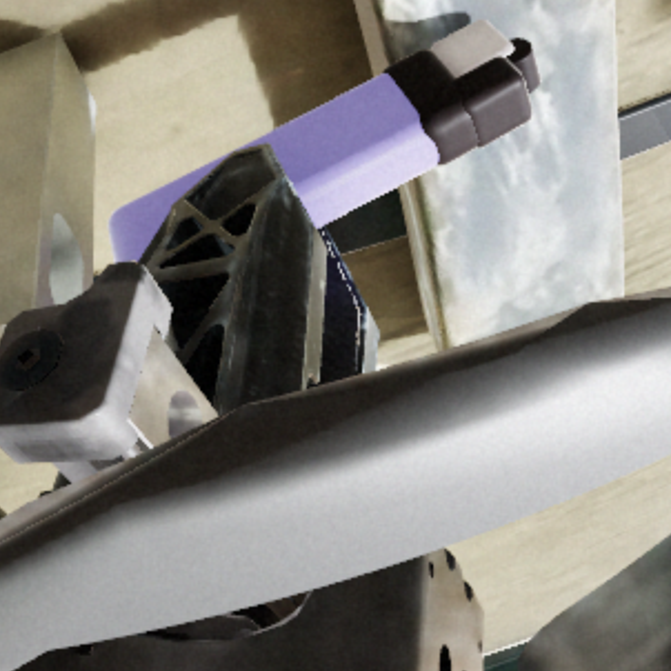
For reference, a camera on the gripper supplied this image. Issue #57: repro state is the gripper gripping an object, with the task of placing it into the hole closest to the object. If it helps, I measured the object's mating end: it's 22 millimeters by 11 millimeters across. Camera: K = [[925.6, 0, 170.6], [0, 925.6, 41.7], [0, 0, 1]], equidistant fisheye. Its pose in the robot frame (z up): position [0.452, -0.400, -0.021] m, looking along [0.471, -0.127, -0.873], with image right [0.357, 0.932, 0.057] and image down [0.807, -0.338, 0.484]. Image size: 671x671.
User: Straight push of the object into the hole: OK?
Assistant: No. Swing the object's rear end 8° toward the bottom of the picture, pivoting on its leading end. Move the object 1 mm toward the top of the picture and 10 mm nearer to the camera. Then guide it straight in.
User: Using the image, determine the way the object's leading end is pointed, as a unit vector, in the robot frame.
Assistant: [0.08, -0.99, 0.11]
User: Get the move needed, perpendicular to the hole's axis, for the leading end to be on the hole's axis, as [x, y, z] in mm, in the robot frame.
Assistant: [-7.4, 0.0, 6.6]
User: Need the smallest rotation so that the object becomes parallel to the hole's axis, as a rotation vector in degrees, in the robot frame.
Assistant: [7, 0, -5]
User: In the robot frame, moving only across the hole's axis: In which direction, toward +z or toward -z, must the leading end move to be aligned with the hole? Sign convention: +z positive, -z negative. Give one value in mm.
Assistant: 7
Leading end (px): (118, 264)
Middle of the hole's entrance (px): (67, 272)
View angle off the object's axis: 77°
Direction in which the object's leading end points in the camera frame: [-0.89, 0.46, 0.07]
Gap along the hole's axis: 7 mm
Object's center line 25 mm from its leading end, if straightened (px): (249, 222)
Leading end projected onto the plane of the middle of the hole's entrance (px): (85, 274)
